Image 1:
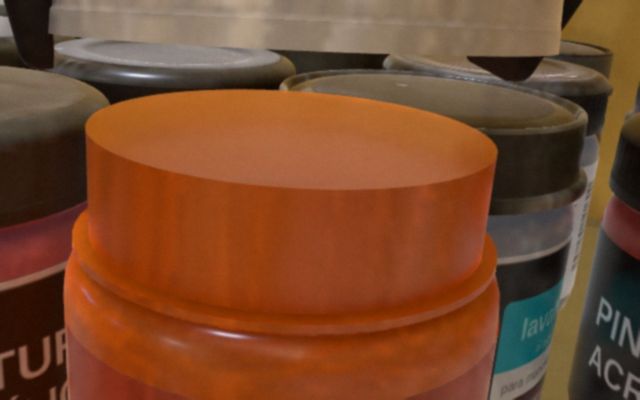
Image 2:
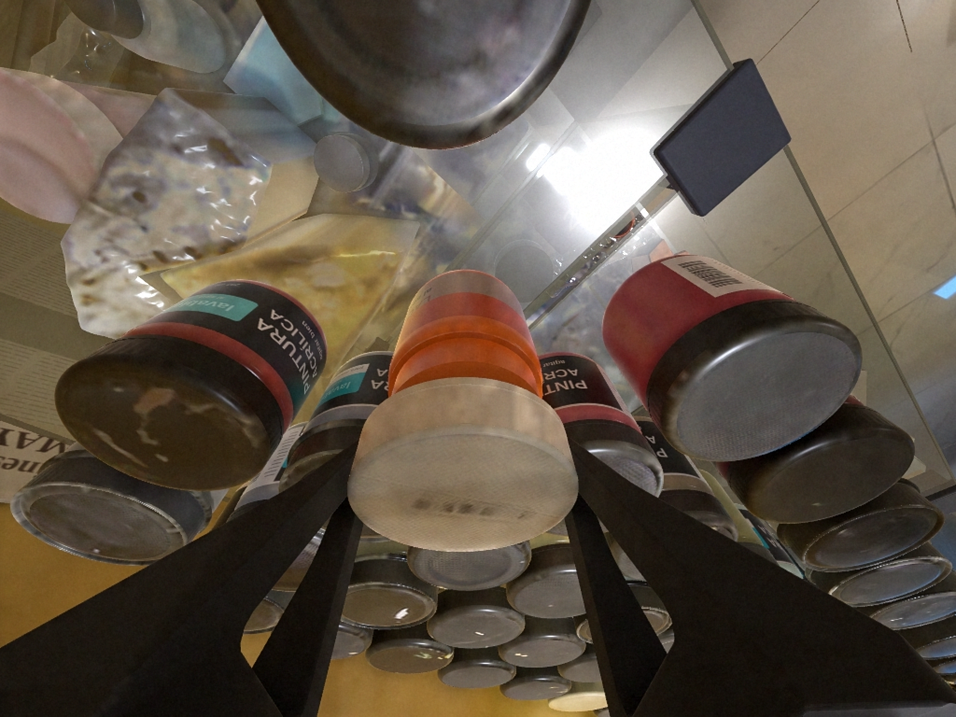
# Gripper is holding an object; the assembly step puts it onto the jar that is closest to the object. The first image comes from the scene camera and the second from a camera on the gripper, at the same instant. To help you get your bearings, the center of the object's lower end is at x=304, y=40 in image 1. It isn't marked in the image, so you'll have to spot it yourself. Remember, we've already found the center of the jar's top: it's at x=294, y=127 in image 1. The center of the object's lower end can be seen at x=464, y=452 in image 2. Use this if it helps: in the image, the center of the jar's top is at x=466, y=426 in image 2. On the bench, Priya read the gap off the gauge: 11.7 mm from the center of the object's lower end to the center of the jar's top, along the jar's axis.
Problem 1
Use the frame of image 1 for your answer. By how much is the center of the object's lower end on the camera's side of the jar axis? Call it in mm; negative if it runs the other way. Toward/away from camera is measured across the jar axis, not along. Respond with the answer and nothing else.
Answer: -0.1
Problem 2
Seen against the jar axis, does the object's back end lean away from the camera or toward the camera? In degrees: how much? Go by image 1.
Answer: away, 5 degrees
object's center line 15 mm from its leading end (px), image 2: x=464, y=497
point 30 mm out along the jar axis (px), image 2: x=466, y=505
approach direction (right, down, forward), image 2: [-0.03, -0.55, 0.83]
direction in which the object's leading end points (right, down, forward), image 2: [-0.03, -0.62, 0.78]
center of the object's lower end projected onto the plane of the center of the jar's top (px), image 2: x=464, y=426
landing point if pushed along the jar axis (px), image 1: x=298, y=127
